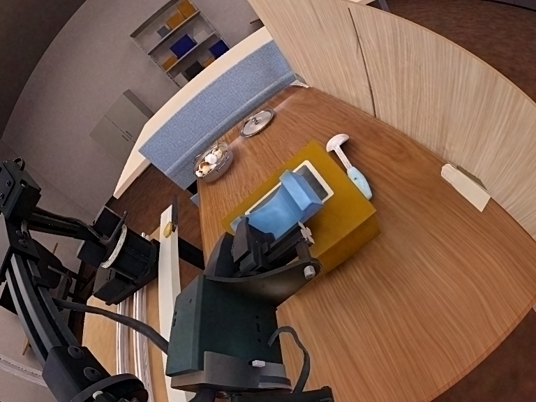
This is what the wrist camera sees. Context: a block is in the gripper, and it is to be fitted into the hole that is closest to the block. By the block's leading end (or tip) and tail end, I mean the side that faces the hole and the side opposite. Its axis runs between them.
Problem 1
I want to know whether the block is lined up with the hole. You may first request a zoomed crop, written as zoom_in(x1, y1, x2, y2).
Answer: zoom_in(210, 130, 390, 310)
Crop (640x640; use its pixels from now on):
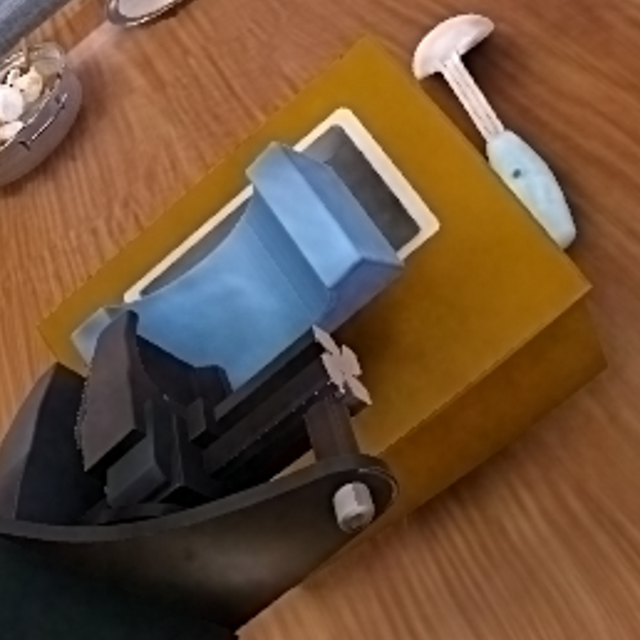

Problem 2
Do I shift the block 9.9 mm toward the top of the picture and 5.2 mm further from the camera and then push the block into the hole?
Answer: Not yet. Tilt the block's tail end 5 degrees toward the top of the picture and 5 degrees nearer to the camera, pivoting on its leading end. Then make that move, and guide it straight in.

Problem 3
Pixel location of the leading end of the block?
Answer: (267, 305)

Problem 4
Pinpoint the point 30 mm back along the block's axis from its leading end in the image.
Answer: (209, 303)

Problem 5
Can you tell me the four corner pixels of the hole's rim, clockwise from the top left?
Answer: (134, 295), (336, 121), (427, 227), (210, 404)

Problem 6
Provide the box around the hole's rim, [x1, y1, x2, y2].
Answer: [134, 121, 427, 404]

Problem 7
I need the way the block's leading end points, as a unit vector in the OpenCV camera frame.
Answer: [0.44, 0.07, 0.89]

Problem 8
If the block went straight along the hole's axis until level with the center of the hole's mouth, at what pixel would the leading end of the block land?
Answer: (281, 308)
